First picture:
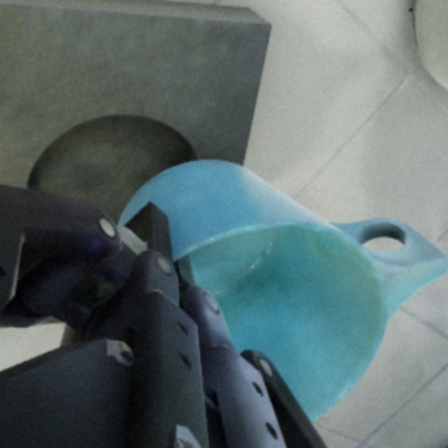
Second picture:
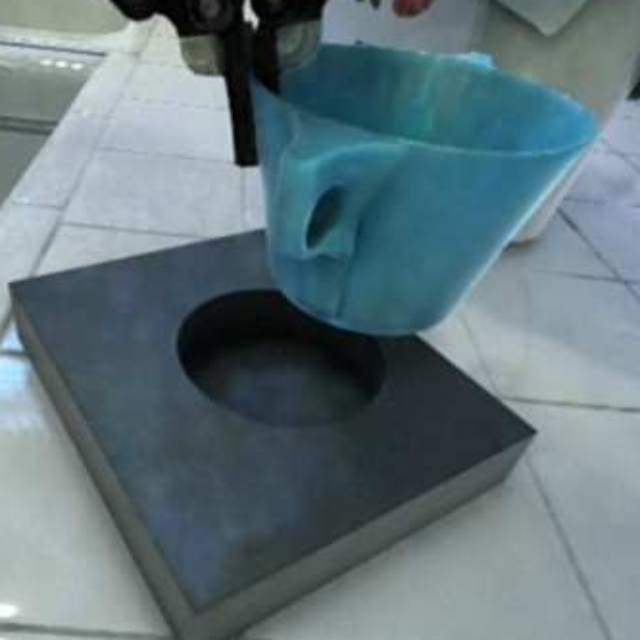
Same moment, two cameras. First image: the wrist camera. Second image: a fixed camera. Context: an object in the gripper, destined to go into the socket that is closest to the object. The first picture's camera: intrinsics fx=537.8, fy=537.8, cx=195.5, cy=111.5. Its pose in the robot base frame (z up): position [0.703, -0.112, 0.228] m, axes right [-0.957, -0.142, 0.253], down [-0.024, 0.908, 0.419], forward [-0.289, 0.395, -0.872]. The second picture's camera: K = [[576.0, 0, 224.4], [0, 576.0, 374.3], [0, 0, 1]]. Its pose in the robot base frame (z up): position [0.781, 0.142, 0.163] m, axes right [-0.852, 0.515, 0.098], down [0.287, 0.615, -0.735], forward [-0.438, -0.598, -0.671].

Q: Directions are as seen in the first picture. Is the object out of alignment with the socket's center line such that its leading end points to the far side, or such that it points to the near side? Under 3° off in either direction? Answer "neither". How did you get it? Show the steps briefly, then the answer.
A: Leading end at (195, 227)
50 mm back along its center line: (233, 317)
If it were straight, that would be at (233, 317)
The difference has a component of 0.2 px to the near side
At about 2.07 px/mm, that's 0.2 / 2.07 = 0.1 mm
Its back end leans asin(0.1 / 50) = 0° that way
Final answer: neither
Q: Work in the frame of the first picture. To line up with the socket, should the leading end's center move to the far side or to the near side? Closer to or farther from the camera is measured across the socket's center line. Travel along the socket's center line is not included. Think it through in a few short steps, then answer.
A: The first picture: leading end at (195, 227), socket at (118, 194)
The second picture: leading end at (360, 280), socket at (281, 348)
Let g be the gap along the axis, d the offset away from the first picture's camera, and s the offset to the right in the first picture
s ≈ 27.0 mm
In the first picture it looks 21.3 mm out along the axis: 0.56 g + 0.82 d - 0.08 s = 21.3
In the second picture it looks 30.0 mm out along the axis: 0.78 g - 0.27 d + 0.56 s = 30.0
Solving: g = 23.4 mm, d = 12.6 mm
Final answer: Near side
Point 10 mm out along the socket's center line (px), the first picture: (121, 207)
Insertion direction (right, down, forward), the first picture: [-0.25, -0.42, 0.87]
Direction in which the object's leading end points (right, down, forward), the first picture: [-0.26, -0.42, 0.87]
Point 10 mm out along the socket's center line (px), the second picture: (285, 327)
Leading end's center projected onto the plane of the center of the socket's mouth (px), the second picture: (345, 331)
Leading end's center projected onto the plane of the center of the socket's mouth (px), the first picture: (182, 196)
